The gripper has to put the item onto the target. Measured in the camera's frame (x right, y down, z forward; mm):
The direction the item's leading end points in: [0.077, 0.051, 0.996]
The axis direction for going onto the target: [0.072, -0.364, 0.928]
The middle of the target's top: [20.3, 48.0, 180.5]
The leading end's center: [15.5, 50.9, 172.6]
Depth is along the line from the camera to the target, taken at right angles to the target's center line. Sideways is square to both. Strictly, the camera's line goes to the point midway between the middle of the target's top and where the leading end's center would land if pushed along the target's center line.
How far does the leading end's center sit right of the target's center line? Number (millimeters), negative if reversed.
-4.2
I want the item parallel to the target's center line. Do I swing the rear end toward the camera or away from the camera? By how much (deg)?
away, 24°
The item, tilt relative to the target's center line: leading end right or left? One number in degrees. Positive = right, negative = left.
-1
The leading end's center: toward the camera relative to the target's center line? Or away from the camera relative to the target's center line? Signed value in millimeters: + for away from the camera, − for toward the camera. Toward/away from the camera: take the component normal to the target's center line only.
-0.4
